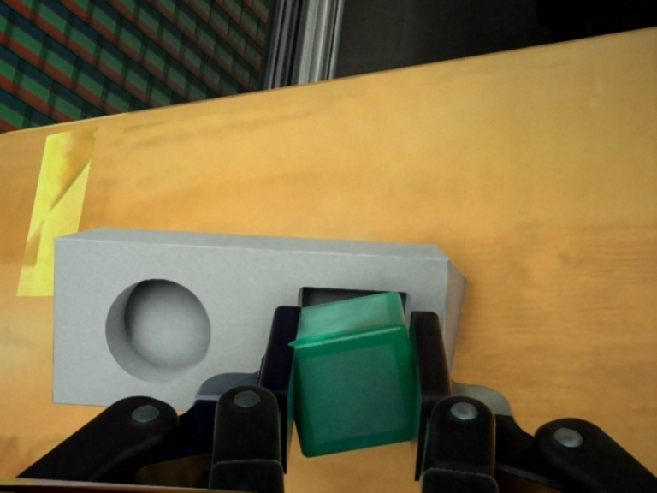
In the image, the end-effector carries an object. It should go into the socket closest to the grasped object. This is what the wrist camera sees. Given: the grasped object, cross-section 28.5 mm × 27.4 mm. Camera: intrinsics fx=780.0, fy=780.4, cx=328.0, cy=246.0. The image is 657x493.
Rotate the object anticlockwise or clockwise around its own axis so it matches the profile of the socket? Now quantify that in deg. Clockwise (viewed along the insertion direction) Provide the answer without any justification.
Clockwise, 14 degrees
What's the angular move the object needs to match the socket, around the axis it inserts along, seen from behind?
14 degrees clockwise
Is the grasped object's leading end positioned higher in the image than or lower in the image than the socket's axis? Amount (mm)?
Higher, 0.1 mm
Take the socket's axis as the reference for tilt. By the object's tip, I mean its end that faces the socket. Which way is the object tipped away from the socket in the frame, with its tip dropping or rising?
rising
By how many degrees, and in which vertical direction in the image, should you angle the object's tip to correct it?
6° down
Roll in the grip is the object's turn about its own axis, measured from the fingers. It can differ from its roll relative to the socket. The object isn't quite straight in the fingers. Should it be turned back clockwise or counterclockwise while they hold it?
It should be turned back clockwise, 14 degrees.
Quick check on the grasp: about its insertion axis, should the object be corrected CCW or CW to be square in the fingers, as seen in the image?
CW
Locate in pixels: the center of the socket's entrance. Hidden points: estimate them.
x=351, y=342
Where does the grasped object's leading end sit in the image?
x=353, y=349
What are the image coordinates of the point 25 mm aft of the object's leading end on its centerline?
x=353, y=386
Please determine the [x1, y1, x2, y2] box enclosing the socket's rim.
[293, 286, 411, 398]
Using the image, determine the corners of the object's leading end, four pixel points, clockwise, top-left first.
x=288, y=309, x=398, y=289, x=417, y=389, x=309, y=407
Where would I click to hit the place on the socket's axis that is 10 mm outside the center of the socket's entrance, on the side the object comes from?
x=351, y=351
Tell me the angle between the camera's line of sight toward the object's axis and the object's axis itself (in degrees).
19 degrees
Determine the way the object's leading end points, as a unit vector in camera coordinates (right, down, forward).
[0.03, -0.21, 0.98]
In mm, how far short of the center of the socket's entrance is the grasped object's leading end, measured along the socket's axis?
Unclear from nearly end-on: probably 0 to 11 mm. A side view would settle it.
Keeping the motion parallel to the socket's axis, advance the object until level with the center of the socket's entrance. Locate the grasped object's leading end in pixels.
x=353, y=342
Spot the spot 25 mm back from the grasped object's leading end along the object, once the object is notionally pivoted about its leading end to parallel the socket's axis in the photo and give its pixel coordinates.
x=352, y=375
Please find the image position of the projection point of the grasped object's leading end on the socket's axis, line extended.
x=351, y=349
